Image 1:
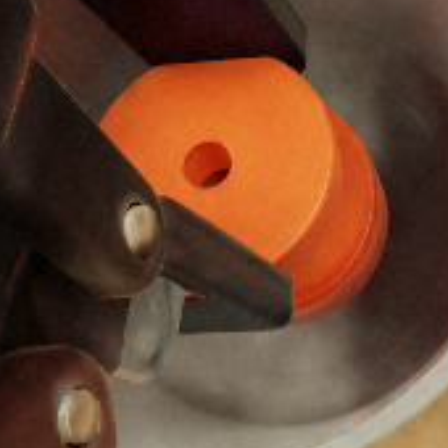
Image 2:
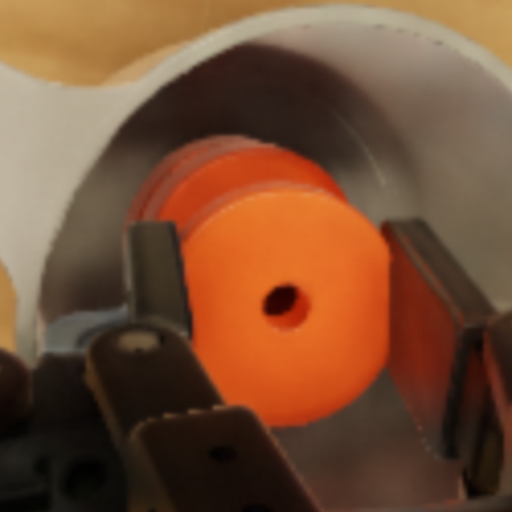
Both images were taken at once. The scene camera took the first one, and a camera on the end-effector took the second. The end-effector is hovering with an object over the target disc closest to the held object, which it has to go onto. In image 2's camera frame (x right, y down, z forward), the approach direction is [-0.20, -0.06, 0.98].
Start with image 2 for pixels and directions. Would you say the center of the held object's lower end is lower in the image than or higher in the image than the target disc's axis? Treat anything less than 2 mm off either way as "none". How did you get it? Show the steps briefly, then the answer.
Leading end at (273, 297), target disc at (256, 259)
Gap along the axis ≈ 9.2 mm
Pushed straight on, it lands at (255, 283)
Its miss has a component of 23.6 px toward the bottom of the picture
Scale that way ≈ 5.79 px/mm
Offset = 23.6 / 5.79 = 4.1 mm
Answer: Lower

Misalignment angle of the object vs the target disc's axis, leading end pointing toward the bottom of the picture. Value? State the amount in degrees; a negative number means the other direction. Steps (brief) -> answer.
Leading end at (273, 297)
10 mm back along its center line: (284, 311)
If it were straight, that would be at (293, 314)
The difference has a component of 3.3 px toward the top of the picture
At about 6.34 px/mm, that's 3.3 / 6.34 = 0.5 mm
Its rear end leans asin(0.5 / 10) = 3° that way, so its leading end points toward the bottom of the picture
Answer: +3

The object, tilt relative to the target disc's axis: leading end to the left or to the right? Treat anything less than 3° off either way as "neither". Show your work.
Leading end at (273, 297)
10 mm back along its center line: (284, 311)
If it were straight, that would be at (293, 314)
The difference has a component of 9.2 px to the left
At about 6.29 px/mm, that's 9.2 / 6.29 = 1.5 mm
Its rear end leans asin(1.5 / 10) = 9° that way, so its leading end points to the right
Answer: Right
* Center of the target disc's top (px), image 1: (260, 202)
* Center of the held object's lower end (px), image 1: (219, 189)
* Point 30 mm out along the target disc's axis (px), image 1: (202, 148)
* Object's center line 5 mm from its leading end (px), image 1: (211, 176)
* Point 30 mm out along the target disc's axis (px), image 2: (320, 306)
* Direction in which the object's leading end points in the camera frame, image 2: [-0.05, -0.01, 1.00]
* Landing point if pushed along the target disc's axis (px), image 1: (236, 203)
